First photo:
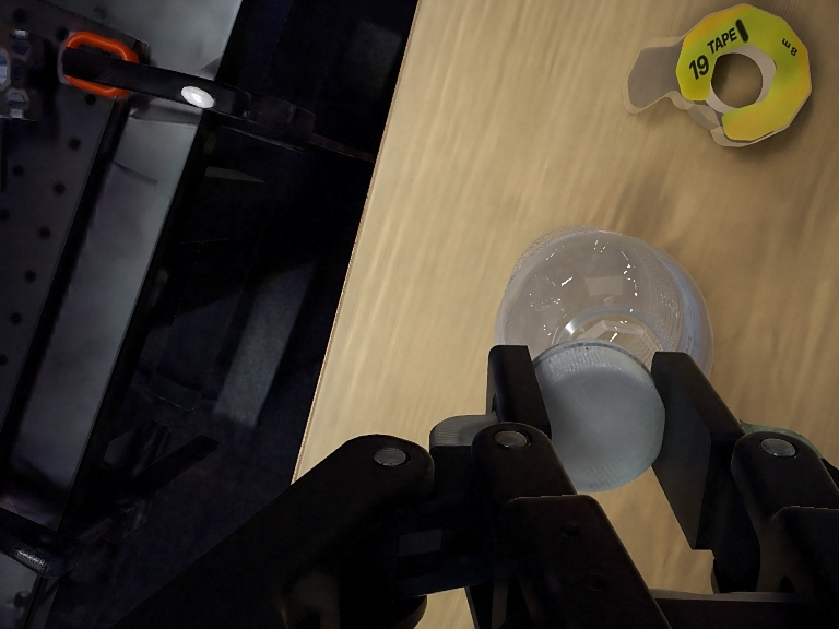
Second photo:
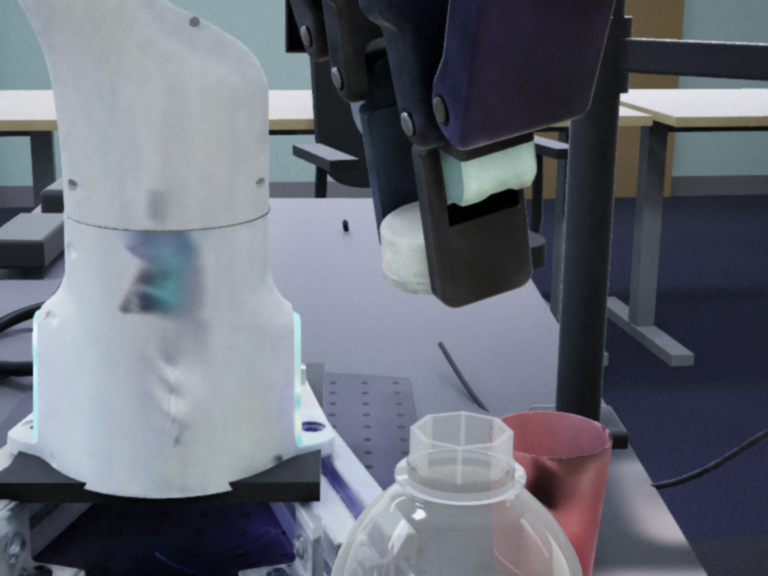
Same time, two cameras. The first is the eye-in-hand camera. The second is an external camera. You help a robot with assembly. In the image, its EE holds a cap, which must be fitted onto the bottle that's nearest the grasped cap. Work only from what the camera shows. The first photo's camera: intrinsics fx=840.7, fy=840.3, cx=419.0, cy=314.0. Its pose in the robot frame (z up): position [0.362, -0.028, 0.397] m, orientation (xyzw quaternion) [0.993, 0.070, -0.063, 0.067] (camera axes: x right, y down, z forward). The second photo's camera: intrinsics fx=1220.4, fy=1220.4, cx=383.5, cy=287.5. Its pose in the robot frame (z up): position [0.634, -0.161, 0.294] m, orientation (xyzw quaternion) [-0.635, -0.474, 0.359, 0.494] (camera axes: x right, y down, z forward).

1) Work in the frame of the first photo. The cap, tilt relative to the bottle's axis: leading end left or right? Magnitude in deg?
6.5° left

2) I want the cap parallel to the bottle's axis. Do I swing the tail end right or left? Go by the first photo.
Left

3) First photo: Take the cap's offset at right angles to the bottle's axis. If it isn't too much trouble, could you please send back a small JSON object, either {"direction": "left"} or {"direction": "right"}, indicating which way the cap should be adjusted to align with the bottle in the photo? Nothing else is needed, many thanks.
{"direction": "right"}

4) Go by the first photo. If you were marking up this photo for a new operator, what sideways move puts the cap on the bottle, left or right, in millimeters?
Right, 10 mm

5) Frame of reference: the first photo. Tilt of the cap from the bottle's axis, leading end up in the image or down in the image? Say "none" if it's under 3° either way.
Up

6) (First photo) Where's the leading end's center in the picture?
(583, 403)

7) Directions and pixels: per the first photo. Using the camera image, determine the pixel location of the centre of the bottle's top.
(616, 371)

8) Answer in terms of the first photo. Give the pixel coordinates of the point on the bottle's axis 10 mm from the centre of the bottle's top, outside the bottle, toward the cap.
(621, 379)

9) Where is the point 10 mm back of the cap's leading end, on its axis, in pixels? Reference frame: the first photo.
(592, 426)

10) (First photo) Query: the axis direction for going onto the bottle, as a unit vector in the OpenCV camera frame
[0.13, -0.12, 0.98]

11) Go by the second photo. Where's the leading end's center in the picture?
(445, 267)

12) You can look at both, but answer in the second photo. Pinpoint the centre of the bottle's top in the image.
(461, 429)

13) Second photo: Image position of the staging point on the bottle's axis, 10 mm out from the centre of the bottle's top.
(462, 388)

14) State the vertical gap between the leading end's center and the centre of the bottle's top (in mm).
36

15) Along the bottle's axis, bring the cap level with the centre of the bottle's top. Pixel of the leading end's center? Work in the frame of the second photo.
(441, 415)

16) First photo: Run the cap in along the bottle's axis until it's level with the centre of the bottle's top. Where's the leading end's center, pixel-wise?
(575, 370)
